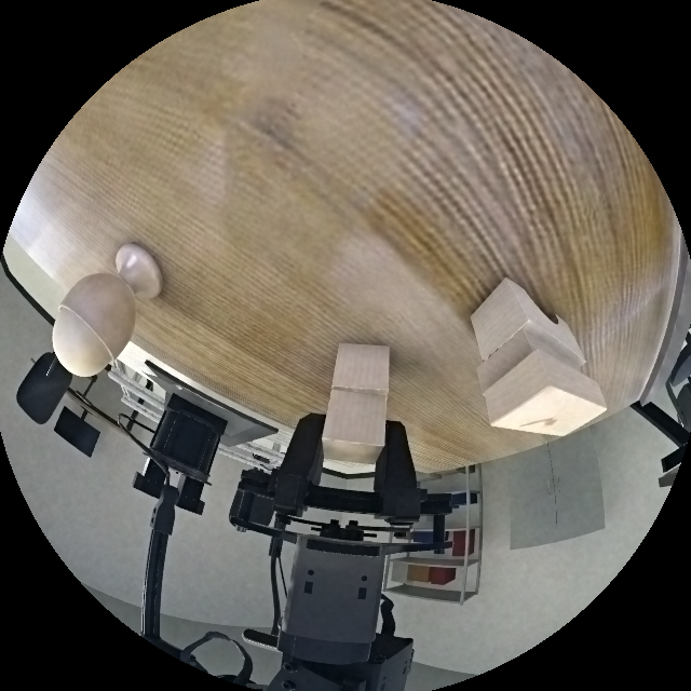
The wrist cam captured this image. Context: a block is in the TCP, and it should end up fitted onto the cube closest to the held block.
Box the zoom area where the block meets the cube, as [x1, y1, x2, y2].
[290, 370, 400, 480]
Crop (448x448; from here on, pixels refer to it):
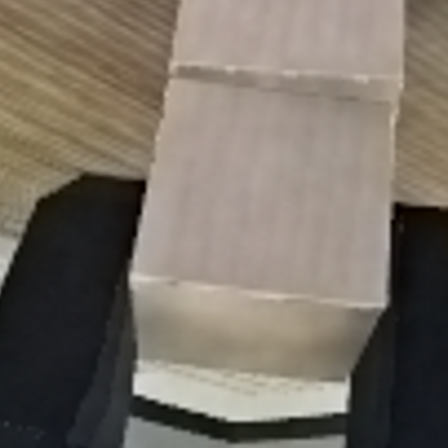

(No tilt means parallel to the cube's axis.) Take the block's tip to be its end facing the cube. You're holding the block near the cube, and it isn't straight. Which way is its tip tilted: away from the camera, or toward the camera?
away

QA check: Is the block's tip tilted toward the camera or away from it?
The tip is tilted 5.3° away from the camera.

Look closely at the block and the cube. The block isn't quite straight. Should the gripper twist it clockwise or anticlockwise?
anticlockwise

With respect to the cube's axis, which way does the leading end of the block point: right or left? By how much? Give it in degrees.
Left, 0.3°

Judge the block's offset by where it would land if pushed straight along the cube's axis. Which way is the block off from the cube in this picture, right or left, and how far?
Left, 1.6 mm

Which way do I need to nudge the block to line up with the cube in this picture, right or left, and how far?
Right, 1.6 mm

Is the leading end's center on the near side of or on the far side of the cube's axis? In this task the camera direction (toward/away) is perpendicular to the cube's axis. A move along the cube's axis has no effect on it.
Far side

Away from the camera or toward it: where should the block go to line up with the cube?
Toward it

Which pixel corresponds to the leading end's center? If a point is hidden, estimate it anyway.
[272, 144]

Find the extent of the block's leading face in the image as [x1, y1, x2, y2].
[167, 72, 394, 203]

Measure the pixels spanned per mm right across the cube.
7.3

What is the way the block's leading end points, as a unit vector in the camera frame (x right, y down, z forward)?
[0.12, -0.70, 0.71]

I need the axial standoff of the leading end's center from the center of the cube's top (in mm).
1.8 mm

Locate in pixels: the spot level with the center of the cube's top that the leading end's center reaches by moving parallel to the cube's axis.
[273, 133]
